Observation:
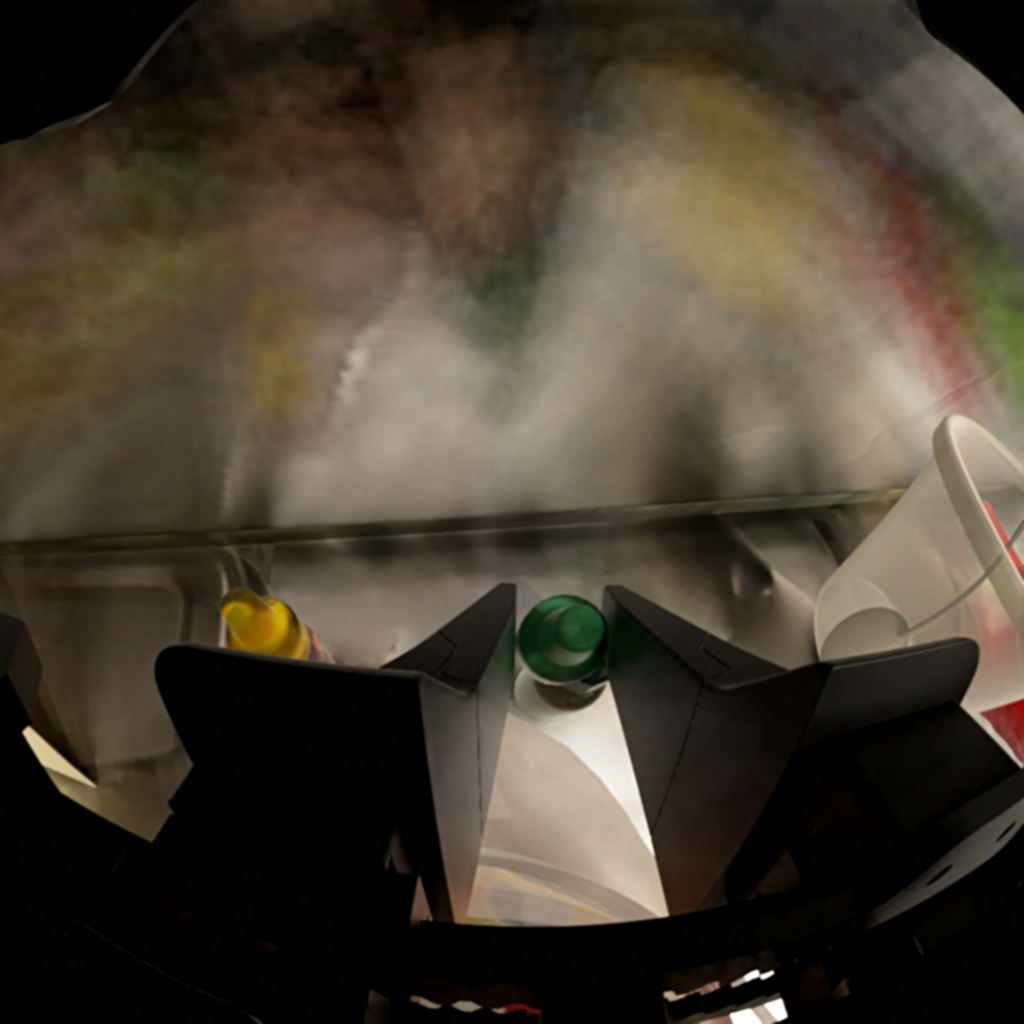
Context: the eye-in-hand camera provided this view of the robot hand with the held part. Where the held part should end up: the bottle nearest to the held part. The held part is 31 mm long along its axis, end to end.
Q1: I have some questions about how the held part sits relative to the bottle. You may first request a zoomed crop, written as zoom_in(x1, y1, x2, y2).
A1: zoom_in(460, 500, 670, 710)
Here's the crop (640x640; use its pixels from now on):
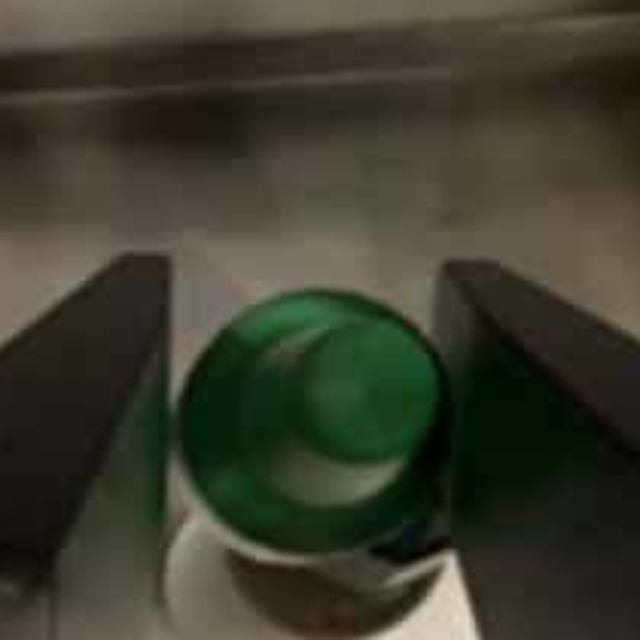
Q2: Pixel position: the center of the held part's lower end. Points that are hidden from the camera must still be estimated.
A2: (296,437)
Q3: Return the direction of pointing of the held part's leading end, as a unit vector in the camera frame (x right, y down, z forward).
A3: [0.01, 0.38, 0.92]
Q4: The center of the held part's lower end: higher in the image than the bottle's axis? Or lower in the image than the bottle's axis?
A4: Higher
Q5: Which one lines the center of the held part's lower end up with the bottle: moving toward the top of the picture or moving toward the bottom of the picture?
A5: Down
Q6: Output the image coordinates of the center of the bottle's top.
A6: (400,477)
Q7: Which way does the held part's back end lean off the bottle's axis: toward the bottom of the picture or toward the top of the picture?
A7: Down
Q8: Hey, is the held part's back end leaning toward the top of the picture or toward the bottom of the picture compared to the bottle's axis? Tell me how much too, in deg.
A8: Down, 11 deg
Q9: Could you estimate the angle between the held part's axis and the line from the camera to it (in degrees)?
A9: 8 deg
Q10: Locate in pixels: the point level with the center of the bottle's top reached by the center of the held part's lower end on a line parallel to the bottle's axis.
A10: (276,463)
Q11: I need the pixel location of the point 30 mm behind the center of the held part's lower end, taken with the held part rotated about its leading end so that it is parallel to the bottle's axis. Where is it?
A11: (405,290)
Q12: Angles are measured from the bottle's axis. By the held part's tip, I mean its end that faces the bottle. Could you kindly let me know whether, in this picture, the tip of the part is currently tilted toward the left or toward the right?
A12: The tip is tilted toward the right.
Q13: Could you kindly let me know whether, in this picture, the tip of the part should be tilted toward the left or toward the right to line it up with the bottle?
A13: The tip should be tilted toward the left.
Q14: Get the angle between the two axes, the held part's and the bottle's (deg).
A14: 14 deg
